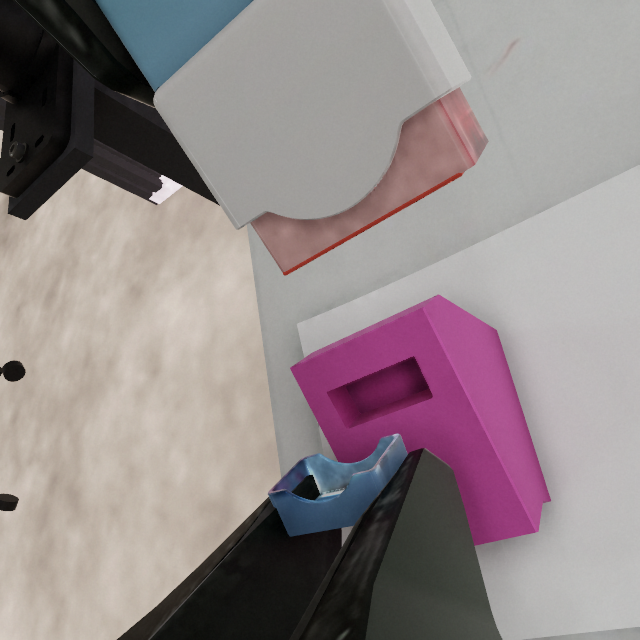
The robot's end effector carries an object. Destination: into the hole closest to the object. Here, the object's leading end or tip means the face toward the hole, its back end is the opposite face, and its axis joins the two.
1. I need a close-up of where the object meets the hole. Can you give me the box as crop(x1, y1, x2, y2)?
crop(250, 280, 500, 530)
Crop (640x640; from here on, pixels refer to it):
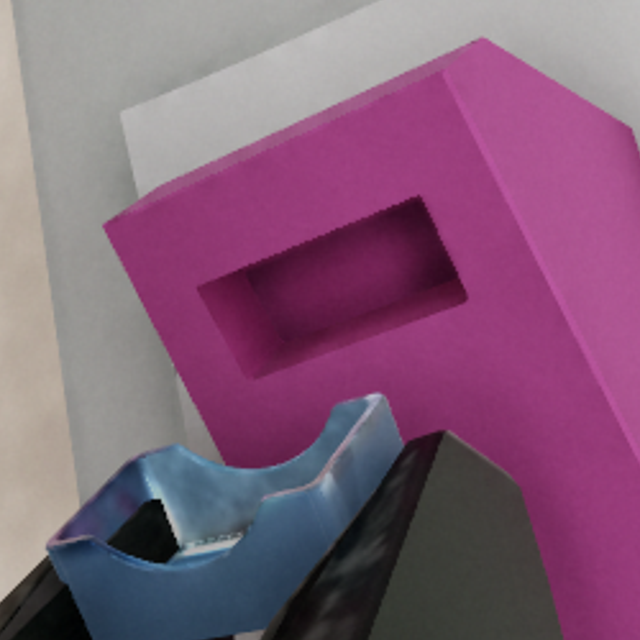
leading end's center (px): (278, 476)
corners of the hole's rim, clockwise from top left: (195, 287), (420, 194), (473, 299), (245, 383)
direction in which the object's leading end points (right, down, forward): [0.42, -0.24, 0.88]
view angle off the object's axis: 35°
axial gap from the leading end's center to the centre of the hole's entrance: 21.4 mm
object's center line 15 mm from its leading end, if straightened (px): (200, 577)
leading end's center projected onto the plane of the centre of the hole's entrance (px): (362, 366)
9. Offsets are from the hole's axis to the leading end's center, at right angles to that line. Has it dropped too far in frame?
Yes
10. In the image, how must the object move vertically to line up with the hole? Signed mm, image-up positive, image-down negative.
+6.5 mm
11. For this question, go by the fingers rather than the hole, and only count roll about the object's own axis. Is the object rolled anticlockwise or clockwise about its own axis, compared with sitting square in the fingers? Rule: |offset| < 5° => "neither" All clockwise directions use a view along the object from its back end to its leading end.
neither
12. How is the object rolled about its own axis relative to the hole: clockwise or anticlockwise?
clockwise
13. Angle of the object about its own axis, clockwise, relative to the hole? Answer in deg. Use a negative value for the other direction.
4
